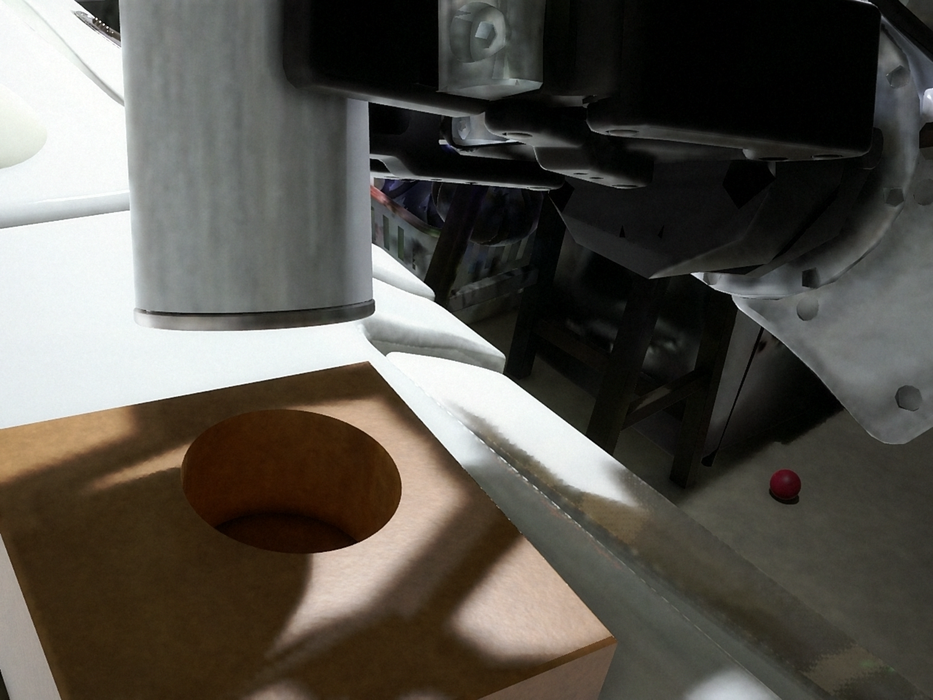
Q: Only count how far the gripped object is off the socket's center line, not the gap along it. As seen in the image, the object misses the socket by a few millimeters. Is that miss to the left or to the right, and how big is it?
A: To the left, 9.3 mm
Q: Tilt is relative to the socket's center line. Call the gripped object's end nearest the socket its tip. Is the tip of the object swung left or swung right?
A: It's swung right.
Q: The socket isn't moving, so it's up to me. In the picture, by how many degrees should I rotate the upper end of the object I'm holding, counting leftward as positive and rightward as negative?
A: -8°
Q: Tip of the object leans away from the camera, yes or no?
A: No
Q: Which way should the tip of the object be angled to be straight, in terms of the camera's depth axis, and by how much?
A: Away from the camera, 25°
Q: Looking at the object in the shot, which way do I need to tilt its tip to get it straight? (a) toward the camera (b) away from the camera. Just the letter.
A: b
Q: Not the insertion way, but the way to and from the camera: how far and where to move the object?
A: 0.6 mm farther from the camera
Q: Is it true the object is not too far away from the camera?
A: Yes
